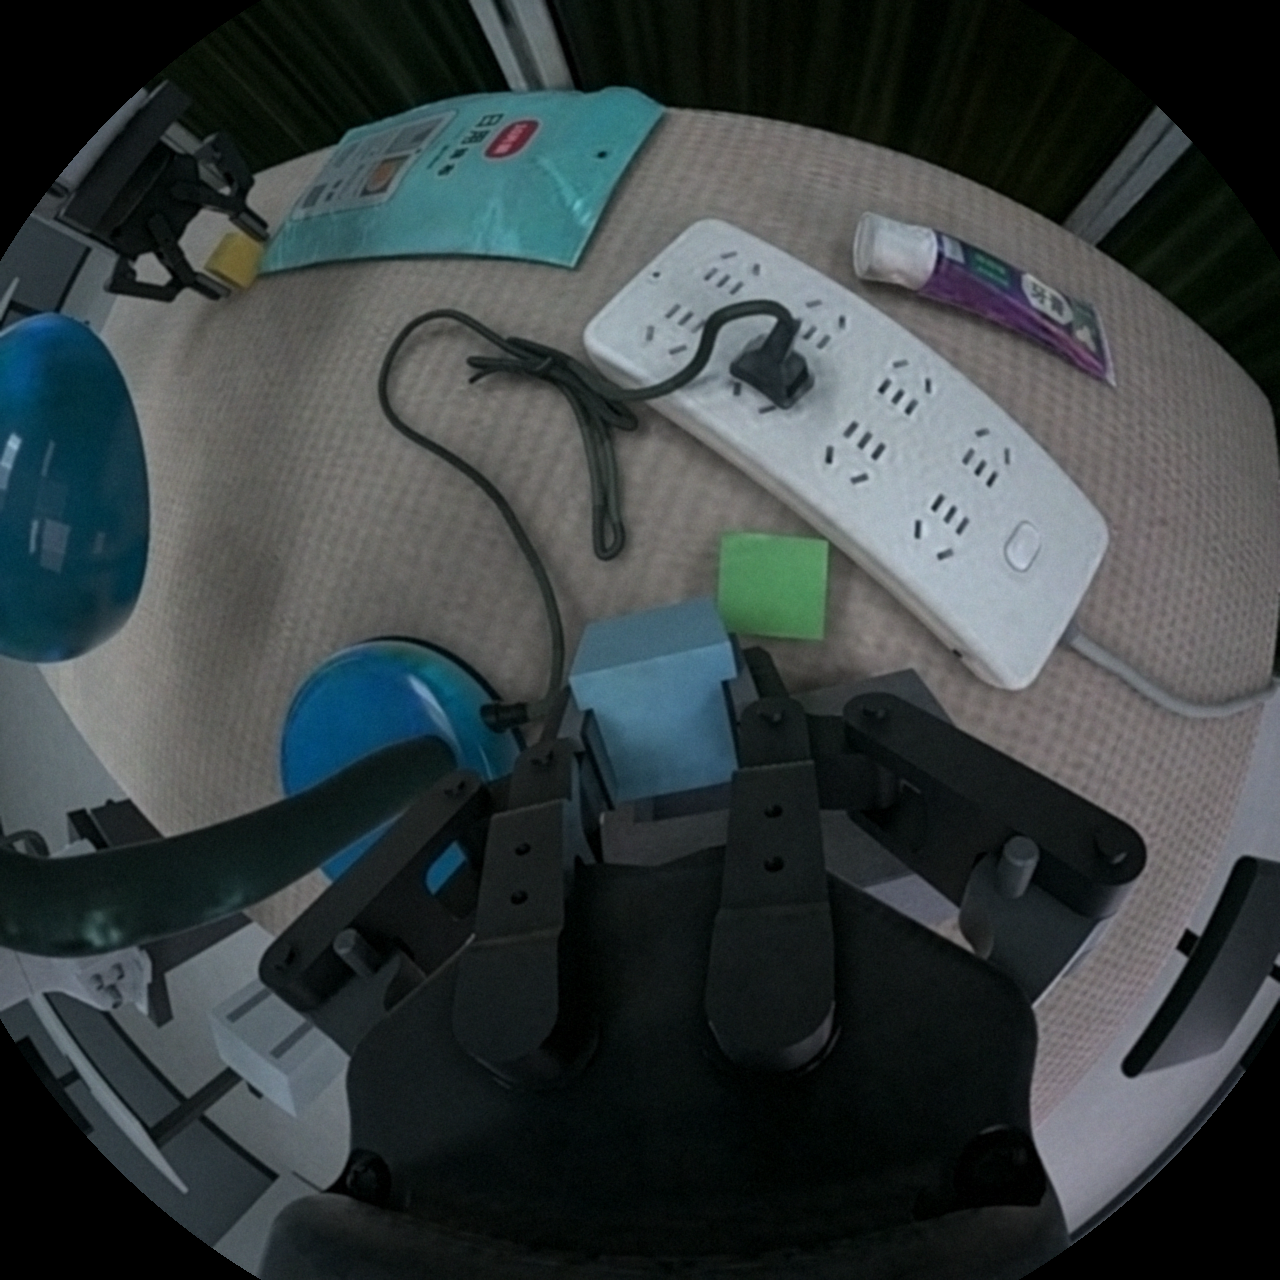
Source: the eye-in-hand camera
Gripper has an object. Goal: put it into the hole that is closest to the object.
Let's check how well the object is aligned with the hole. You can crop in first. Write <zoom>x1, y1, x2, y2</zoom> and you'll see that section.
<zoom>440, 540, 870, 970</zoom>
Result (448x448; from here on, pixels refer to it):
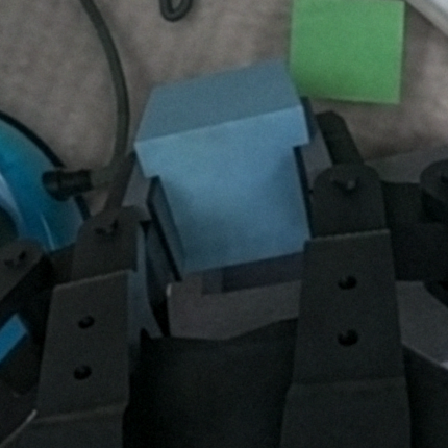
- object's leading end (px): (249, 220)
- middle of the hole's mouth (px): (267, 239)
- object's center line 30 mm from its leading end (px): (224, 116)
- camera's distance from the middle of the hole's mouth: 15.4 cm
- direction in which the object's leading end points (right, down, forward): [0.23, 0.90, 0.36]
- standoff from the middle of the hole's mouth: 14.7 mm
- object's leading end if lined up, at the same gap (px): (257, 200)
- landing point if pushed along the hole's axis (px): (260, 260)
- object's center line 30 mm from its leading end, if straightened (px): (222, 121)
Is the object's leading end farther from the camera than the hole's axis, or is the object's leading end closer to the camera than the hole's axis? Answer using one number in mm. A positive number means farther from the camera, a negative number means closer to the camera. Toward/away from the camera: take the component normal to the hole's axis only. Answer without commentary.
-7.6
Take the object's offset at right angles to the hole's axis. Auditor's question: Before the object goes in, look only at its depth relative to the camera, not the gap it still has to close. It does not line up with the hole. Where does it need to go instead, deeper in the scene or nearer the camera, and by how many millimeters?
Deeper in the scene, 7.6 mm
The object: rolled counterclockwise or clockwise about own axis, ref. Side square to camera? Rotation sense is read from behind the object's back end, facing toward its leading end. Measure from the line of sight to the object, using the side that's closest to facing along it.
clockwise
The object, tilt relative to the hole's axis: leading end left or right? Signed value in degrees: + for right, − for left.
-1.1
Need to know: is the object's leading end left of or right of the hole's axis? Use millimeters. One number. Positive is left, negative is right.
3.3
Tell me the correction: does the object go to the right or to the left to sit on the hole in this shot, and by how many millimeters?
To the right, 3.3 millimeters
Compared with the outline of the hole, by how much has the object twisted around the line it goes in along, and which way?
Anticlockwise, 2.5°.
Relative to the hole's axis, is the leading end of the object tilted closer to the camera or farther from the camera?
closer
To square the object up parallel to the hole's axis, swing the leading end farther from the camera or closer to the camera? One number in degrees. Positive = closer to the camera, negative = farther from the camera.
-4.4
